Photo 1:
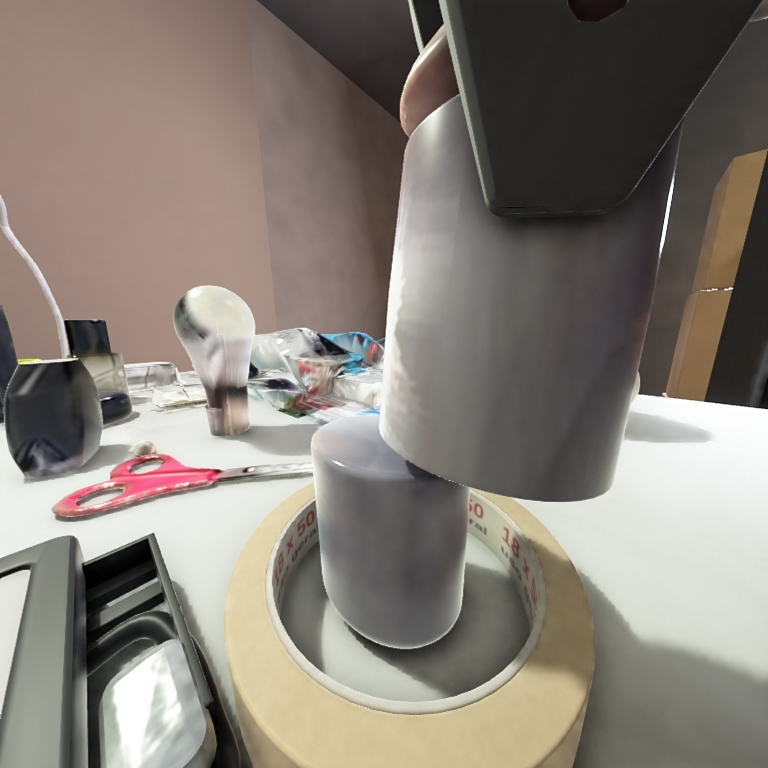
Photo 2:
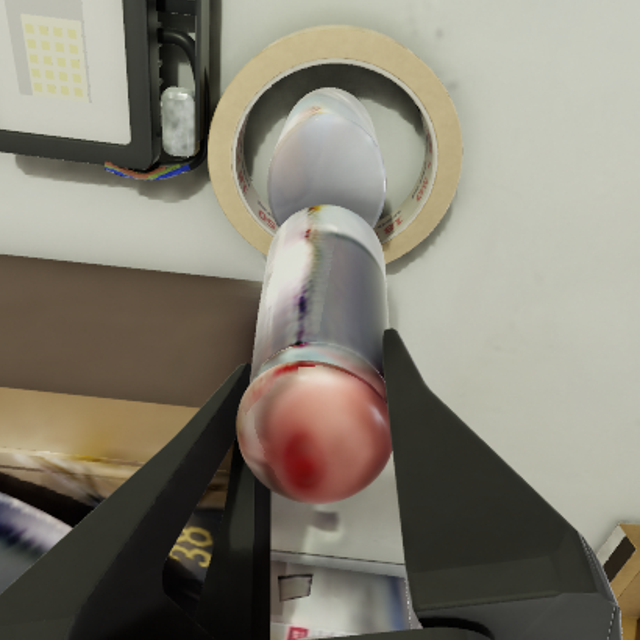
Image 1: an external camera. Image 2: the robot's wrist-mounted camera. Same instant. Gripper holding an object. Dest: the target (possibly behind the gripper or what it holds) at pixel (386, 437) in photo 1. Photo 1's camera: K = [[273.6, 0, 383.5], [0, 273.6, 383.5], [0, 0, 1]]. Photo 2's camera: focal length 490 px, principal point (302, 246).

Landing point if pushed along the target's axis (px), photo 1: (476, 462)
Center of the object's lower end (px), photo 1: (477, 439)

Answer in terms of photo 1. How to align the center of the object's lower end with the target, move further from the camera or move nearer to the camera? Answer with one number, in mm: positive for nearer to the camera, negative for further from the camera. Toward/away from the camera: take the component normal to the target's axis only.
-11
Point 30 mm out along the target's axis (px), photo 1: (385, 333)
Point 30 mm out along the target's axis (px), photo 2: (324, 233)

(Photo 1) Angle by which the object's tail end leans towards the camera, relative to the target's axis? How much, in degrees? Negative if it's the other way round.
2.0
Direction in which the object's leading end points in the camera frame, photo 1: [-0.04, 0.96, 0.26]
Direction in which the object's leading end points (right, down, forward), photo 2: [0.06, -0.54, 0.84]
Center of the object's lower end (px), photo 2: (325, 269)
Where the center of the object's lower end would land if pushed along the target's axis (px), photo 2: (325, 261)
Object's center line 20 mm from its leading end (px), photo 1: (489, 355)
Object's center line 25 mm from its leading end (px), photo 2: (323, 317)

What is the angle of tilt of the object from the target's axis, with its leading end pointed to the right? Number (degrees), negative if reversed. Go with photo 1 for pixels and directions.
-3.2

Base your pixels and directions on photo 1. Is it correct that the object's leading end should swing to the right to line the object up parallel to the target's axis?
Yes
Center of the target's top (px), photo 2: (326, 191)

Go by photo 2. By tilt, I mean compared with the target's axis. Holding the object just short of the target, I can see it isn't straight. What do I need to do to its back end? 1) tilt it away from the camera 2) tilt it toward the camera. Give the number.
2

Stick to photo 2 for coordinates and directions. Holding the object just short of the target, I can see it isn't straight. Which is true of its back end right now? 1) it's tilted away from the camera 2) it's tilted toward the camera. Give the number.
1
